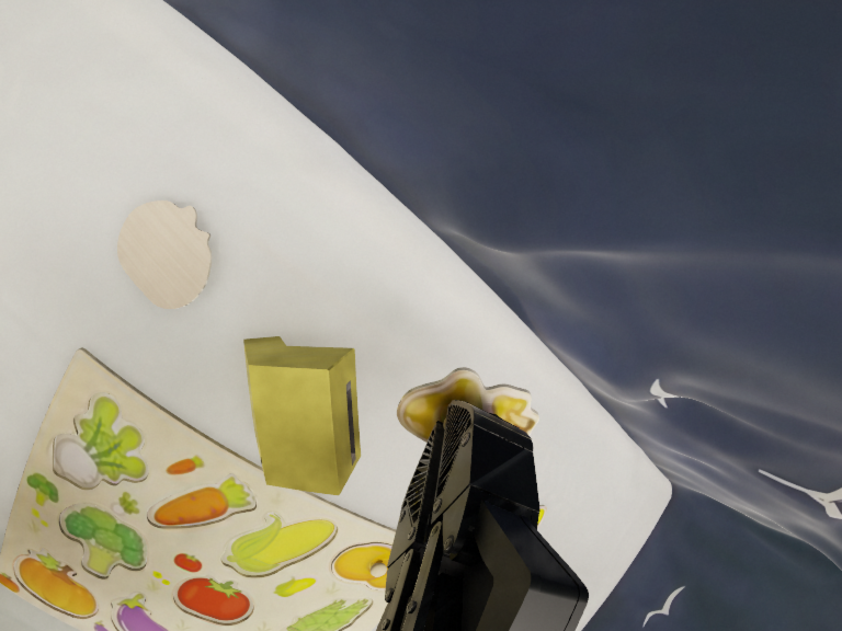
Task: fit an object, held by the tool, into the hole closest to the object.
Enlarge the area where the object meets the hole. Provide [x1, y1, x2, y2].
[270, 290, 610, 630]
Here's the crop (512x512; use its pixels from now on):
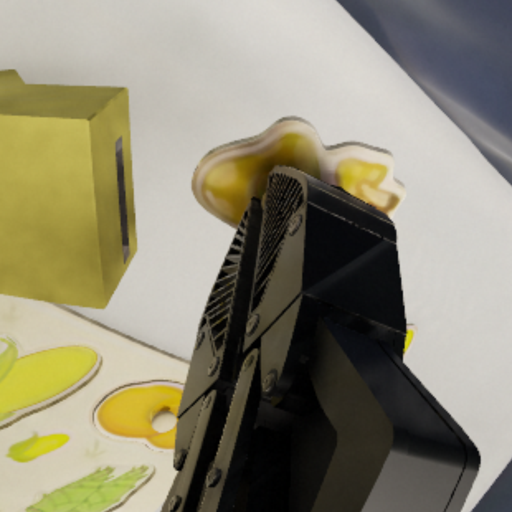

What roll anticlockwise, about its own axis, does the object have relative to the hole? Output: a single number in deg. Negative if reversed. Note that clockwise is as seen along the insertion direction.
+12

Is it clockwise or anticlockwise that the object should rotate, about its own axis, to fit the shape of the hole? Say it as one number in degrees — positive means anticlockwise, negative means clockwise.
-12

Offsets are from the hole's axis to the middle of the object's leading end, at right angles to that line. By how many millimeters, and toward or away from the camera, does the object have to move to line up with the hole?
8.7 mm toward the camera.

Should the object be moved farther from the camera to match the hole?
No

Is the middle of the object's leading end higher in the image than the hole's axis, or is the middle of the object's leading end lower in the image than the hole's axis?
higher

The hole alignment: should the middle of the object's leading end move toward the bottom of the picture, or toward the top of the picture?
down
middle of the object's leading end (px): (191, 184)
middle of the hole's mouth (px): (122, 201)
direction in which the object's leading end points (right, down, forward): [-0.99, 0.00, 0.16]
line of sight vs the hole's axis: 74°
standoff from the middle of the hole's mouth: 20.1 mm
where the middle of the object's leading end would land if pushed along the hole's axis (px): (131, 181)
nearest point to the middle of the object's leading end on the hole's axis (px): (186, 205)
